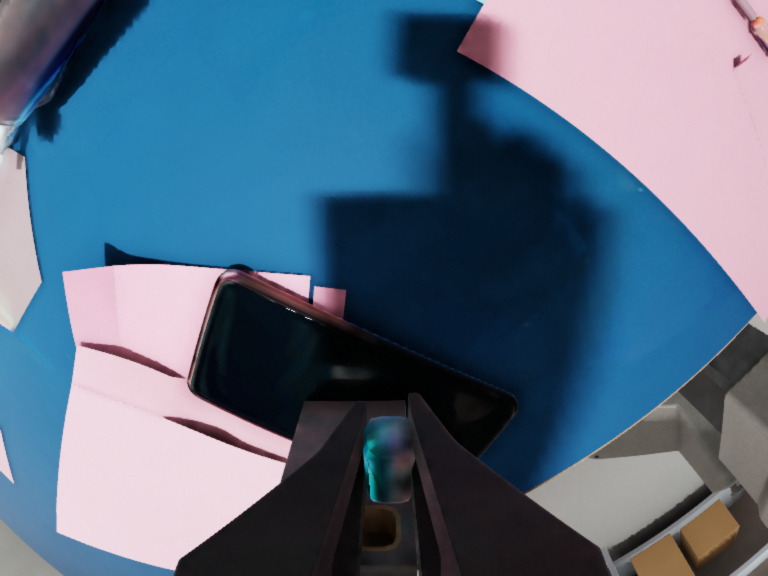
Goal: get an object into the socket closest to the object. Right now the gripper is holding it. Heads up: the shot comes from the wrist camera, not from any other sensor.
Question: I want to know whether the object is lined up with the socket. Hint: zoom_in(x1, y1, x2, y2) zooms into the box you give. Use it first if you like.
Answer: zoom_in(310, 390, 490, 570)
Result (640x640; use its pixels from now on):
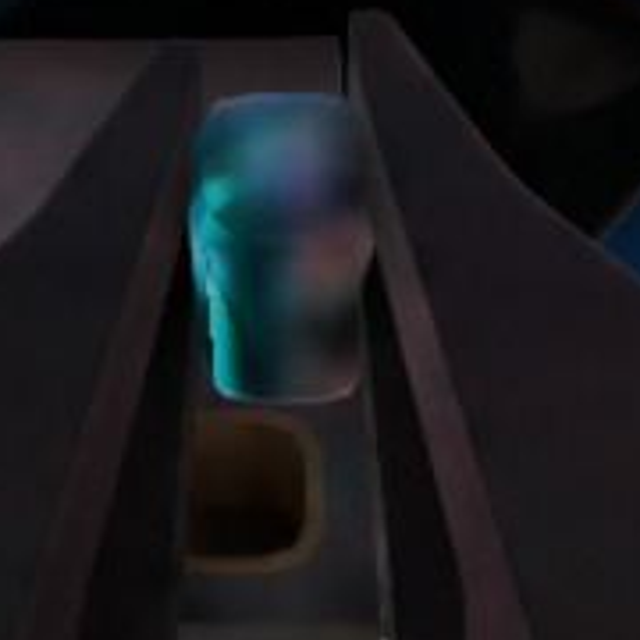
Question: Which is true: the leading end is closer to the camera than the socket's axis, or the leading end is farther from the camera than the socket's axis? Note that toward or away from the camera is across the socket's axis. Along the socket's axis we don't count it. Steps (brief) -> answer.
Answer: Leading end at (285, 352), socket at (225, 487)
Gap along the axis ≈ 15.4 mm
Pushed straight in, it lands at (288, 445)
Its miss has a component of 39.0 px farther from the camera
Scale that way ≈ 8.06 px/mm
Offset = 39.0 / 8.06 = 4.8 mm
Final answer: Farther
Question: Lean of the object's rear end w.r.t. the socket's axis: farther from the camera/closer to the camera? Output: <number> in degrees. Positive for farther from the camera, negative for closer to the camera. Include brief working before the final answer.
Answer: Leading end at (285, 352)
20 mm back along its center line: (284, 212)
If it were straight, that would be at (281, 199)
The difference has a component of 13.1 px closer to the camera
At about 8.47 px/mm, that's 13.1 / 8.47 = 1.5 mm
Its rear end leans asin(1.5 / 20) = 4° that way, so its leading end points farther from the camera
Final answer: -4
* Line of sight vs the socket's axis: 33°
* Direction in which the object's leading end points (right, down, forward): [0.02, 0.92, 0.40]
